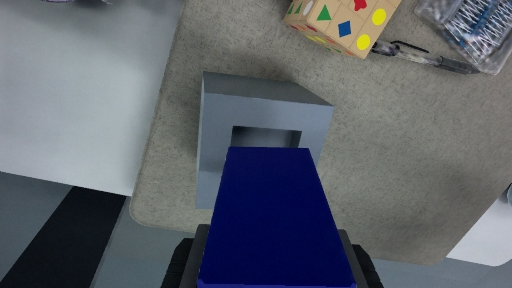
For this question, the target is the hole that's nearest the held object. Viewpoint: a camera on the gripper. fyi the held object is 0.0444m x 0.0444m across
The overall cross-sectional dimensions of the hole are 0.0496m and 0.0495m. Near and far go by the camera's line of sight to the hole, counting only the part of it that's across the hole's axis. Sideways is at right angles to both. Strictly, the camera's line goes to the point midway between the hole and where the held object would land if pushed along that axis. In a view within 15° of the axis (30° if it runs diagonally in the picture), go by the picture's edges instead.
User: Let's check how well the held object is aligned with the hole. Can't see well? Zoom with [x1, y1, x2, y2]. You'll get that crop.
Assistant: [110, 18, 380, 288]
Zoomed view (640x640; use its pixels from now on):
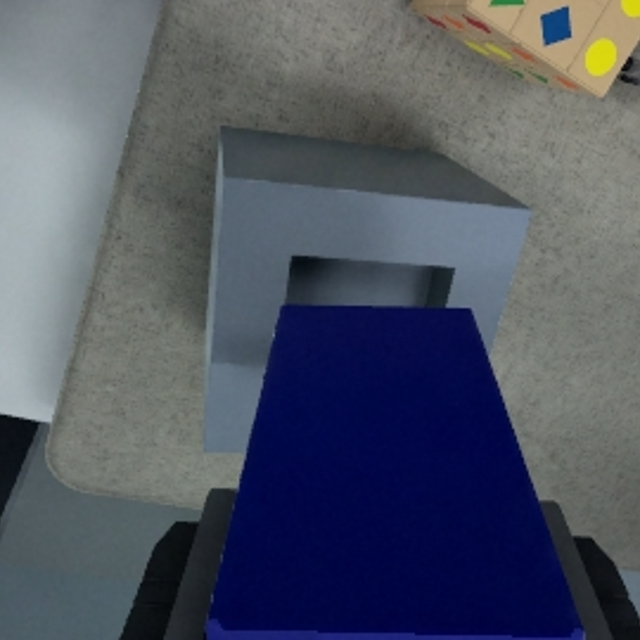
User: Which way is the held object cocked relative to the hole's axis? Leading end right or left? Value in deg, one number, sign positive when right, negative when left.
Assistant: 12
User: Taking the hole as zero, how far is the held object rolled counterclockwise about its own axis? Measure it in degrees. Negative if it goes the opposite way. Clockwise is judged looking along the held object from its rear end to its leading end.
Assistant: 9
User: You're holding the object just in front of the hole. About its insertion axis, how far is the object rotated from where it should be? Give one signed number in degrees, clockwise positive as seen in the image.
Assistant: -9°
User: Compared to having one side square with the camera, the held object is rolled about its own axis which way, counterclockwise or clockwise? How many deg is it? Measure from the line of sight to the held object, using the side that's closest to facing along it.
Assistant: clockwise, 4°
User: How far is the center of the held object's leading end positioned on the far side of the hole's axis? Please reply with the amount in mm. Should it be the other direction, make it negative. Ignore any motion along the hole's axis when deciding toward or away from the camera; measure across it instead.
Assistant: -7.4
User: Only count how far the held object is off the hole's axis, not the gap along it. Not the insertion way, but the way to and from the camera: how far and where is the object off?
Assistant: 7.4 mm too close to the camera
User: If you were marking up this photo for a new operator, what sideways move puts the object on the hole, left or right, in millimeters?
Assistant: Right, 2.4 mm
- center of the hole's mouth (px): (361, 336)
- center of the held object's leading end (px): (372, 382)
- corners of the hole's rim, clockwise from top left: (290, 254), (456, 266), (421, 405), (271, 403)
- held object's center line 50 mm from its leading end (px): (379, 555)
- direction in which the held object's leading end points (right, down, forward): [0.02, -0.47, 0.88]
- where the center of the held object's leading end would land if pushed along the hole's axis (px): (345, 320)
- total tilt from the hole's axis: 13°
